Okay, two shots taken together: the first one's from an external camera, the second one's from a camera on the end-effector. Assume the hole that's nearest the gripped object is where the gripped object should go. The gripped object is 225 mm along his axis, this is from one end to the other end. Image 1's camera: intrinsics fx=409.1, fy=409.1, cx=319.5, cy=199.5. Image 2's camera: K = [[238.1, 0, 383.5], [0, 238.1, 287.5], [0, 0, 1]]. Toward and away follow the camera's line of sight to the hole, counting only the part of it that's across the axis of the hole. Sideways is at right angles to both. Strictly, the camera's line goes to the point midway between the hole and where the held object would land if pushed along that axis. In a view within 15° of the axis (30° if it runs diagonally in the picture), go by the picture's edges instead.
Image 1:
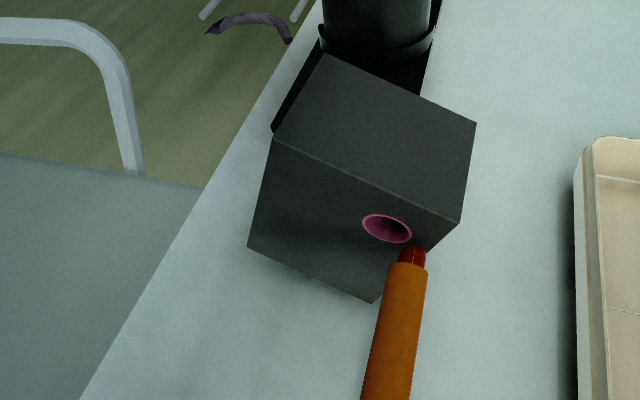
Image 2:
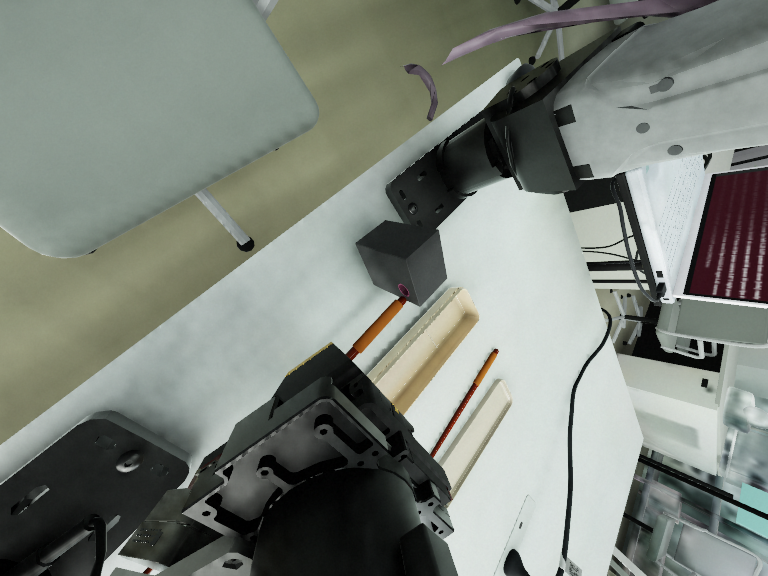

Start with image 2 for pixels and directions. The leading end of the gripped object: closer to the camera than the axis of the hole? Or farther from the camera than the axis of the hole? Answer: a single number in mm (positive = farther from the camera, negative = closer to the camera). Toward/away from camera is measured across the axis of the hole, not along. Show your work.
Image 2: leading end at [404, 297], hole at [403, 290]
Image 1: leading end at [414, 247], hole at [386, 229]
Let g be the gap along the axis, d the offset away from image 2's camera, and s the offset downward in image 2
s ≈ 5.2 mm
In image 2 it looks 4.2 mm out along the axis: 0.9 g + 0.44 d - 0.01 s = 4.2
In image 1 it looks 8.5 mm across the axis (right is positive): 0.57 d + 0.82 s = 8.5
Solving: g = 1.1 mm, d = 7.4 mm
=> 7.4
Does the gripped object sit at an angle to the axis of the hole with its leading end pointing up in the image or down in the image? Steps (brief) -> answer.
Leading end at [404, 297]
50 mm back along its center line: [364, 340]
If it were straight, that would be at [363, 338]
The difference has a component of 2.1 px down in the image
At about 1.28 px/mm, that's 2.1 / 1.28 = 1.6 mm
Its rear end leans asin(1.6 / 50) = 2° that way, so its leading end points up in the image
=> up
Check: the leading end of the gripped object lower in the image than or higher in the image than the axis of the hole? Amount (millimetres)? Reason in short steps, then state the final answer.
Leading end at [404, 297], hole at [403, 290]
Gap along the axis ≈ 1.1 mm
Pushed straight in, it lands at [405, 297]
Its miss has a component of 6.1 px down in the image
Scale that way ≈ 1.17 px/mm
Offset = 6.1 / 1.17 = 5.2 mm
=> lower, 5.2 mm
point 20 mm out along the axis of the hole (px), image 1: [367, 293]
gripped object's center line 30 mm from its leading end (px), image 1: [392, 354]
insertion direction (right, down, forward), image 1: [0.33, -0.74, 0.59]
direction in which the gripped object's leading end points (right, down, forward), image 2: [0.66, -0.65, 0.38]
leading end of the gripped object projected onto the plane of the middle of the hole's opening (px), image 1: [414, 244]
